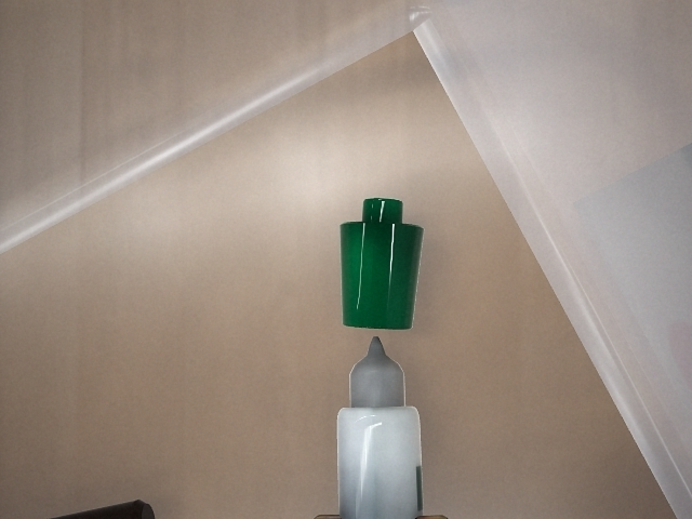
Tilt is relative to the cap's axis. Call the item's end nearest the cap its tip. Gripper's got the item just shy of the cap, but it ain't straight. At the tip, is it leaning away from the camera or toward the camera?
Away
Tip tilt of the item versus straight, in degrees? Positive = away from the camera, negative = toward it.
+9°
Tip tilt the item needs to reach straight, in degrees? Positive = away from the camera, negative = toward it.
-9°
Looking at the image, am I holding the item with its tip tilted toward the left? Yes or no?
Yes
